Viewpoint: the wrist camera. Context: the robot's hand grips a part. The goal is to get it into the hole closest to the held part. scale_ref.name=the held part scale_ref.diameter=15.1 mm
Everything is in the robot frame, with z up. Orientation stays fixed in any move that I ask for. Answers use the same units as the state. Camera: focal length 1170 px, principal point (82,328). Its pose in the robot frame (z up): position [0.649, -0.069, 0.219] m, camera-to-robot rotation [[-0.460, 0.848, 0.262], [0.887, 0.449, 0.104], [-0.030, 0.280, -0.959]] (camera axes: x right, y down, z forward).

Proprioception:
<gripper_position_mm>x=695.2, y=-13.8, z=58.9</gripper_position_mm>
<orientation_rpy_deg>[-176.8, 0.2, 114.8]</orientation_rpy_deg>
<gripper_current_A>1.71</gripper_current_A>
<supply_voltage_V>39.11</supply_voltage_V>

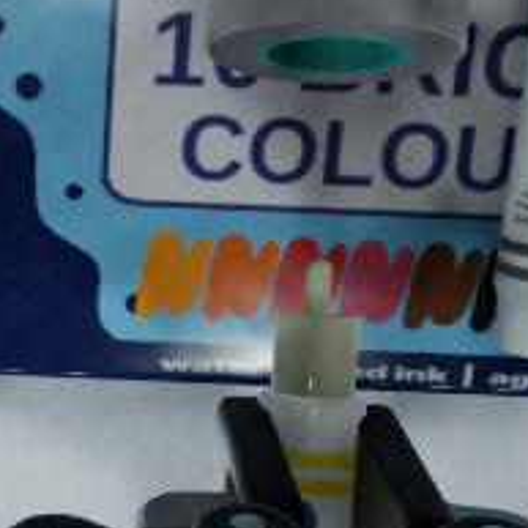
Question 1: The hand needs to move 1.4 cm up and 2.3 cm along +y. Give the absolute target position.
x=695.2, y=9.2, z=72.9
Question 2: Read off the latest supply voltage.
39.11 V
